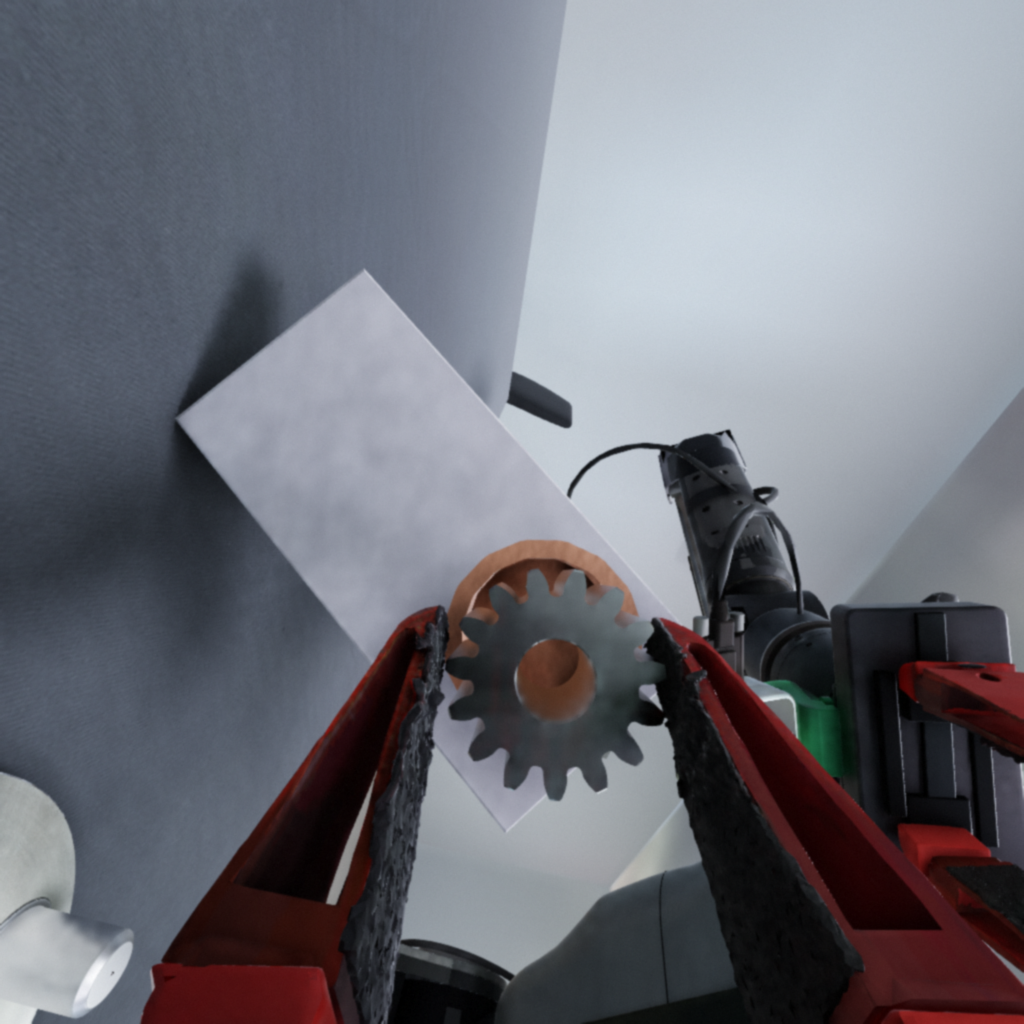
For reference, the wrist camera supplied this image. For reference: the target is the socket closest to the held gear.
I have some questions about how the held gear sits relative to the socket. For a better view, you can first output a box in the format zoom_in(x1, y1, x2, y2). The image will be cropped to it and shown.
zoom_in(380, 490, 670, 780)
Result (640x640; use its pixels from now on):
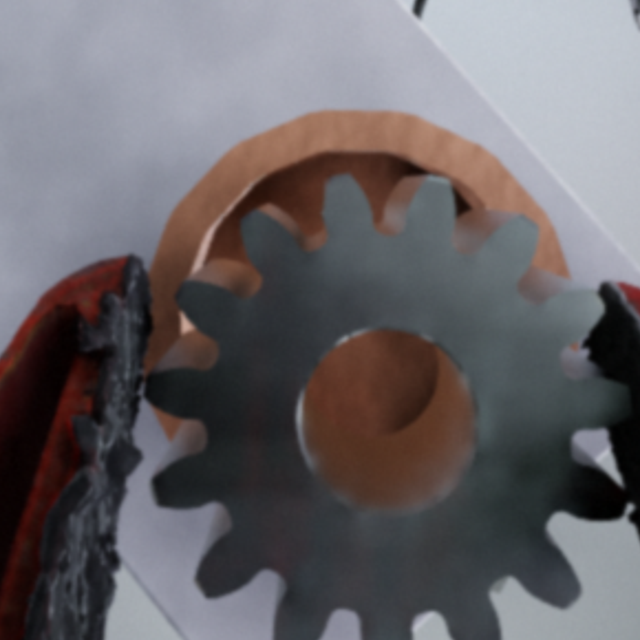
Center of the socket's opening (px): (359, 328)
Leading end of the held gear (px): (370, 365)
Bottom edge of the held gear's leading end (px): (373, 568)
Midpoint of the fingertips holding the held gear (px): (371, 327)
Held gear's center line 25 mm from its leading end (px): (387, 419)
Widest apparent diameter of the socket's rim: 367 px
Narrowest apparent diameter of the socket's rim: 356 px
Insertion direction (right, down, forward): [0.02, 0.11, 0.99]
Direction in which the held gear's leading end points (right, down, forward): [0.02, 0.14, 0.99]
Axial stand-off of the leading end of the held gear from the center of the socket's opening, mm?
Can't tell exactly from nearly end-on: roughly 8 to 21 mm. A look from the side would help.
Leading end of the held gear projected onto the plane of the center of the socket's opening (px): (365, 348)
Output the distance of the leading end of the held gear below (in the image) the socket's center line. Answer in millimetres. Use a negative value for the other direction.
2
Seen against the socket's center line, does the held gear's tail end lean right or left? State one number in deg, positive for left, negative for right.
0
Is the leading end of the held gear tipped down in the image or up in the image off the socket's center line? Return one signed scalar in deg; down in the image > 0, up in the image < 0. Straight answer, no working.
1
